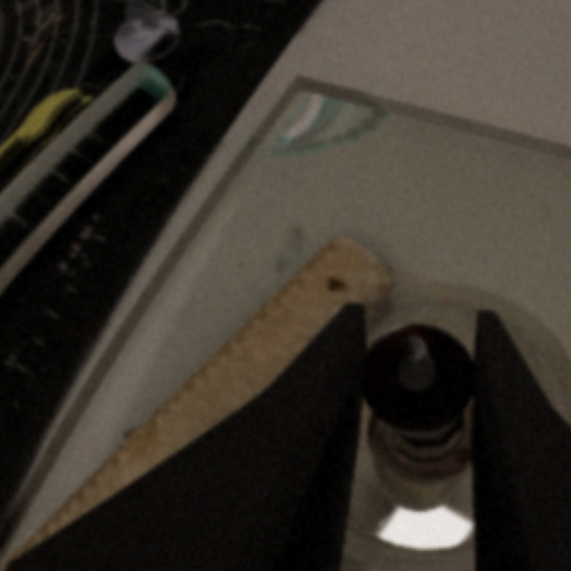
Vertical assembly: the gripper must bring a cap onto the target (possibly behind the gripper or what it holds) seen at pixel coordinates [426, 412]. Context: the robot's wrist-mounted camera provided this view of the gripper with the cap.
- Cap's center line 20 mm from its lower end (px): (416, 372)
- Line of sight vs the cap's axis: 7.3°
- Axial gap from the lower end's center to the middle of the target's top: 0.41 cm
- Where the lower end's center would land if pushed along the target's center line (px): (418, 393)
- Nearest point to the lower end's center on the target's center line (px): (427, 406)

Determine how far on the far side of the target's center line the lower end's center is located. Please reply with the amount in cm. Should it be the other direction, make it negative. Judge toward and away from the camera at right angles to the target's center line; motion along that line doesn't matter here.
0.40

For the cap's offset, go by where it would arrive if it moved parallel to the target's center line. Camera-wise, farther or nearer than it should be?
Farther

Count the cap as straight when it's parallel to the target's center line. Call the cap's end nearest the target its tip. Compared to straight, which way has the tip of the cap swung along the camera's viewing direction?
Away from the camera

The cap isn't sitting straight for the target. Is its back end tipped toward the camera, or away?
Toward
